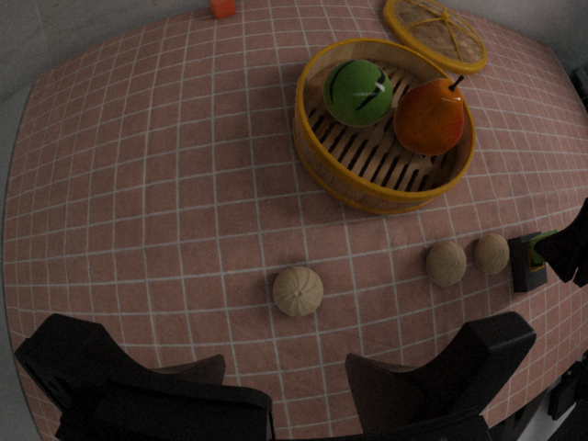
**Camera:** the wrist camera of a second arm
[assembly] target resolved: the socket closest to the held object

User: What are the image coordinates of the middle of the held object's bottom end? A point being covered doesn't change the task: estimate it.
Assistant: (537,248)
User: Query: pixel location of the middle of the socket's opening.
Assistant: (535,256)
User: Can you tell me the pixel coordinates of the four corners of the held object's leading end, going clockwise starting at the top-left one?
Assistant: (528,240), (540,233), (545,256), (534,264)
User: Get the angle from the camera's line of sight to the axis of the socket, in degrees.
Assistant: 54 degrees
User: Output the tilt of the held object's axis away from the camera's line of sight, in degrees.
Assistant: 54 degrees
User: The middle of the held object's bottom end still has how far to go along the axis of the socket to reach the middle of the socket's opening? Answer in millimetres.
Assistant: 7.5 mm
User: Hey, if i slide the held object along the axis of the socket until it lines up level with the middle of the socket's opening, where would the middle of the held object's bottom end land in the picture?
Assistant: (533,249)
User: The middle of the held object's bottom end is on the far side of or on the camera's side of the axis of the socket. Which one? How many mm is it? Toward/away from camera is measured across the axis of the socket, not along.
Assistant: Unclear from this view: somewhere between 7.0 mm to the camera's side and 5.0 mm to the far side. I'd look again from closer, or from another side.
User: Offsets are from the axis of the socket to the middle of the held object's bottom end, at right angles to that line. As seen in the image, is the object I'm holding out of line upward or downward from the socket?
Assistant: upward
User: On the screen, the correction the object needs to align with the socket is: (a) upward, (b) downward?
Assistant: (b) downward
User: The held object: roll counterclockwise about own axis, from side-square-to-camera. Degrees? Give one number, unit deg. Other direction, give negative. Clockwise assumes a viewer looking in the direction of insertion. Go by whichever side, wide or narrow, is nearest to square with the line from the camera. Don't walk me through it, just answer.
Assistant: 12
